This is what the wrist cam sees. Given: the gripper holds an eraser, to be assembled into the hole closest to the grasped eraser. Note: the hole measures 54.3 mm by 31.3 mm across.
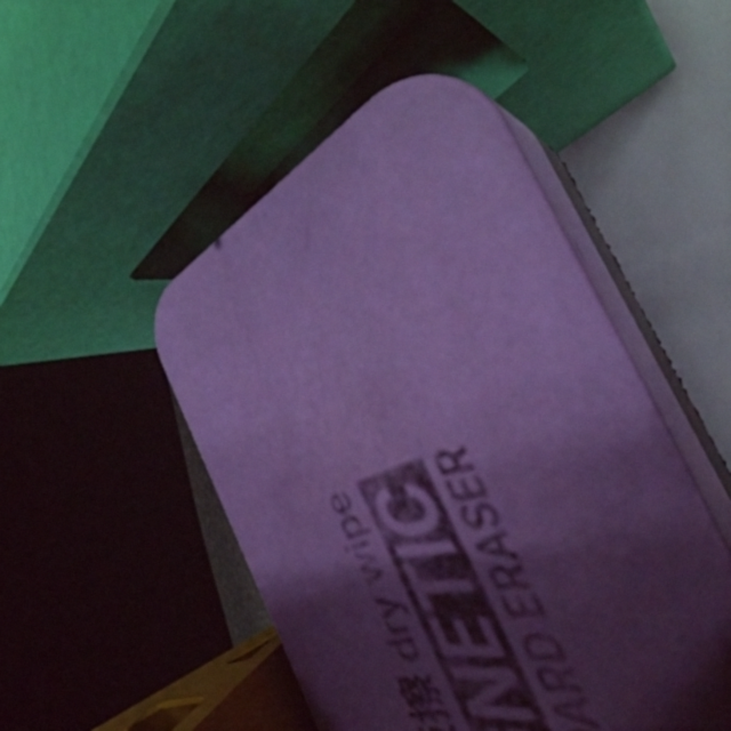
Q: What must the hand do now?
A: Swing the eraser's tail end 3° to the near side, pivoting on its leading end. Roll it 6° counterclockwise, as seen from its tail end. Move the eraser 4.5 mm to the far side. Then push it straight in.
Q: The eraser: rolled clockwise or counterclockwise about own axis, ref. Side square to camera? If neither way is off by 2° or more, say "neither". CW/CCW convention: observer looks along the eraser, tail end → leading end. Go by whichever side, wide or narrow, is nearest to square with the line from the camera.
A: counterclockwise
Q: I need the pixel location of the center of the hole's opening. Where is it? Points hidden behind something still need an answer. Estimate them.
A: (317, 179)
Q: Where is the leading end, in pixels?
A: (327, 203)
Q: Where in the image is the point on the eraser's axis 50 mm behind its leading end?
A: (506, 574)
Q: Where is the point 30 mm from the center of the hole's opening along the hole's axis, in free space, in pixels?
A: (407, 378)
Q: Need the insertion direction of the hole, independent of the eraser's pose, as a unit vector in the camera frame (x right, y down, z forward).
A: [-0.40, -0.90, 0.16]
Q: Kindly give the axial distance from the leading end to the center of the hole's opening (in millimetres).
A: 5.9 mm
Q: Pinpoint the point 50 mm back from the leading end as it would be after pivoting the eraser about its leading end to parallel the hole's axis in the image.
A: (500, 585)
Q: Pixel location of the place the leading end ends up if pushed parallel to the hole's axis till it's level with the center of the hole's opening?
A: (309, 163)
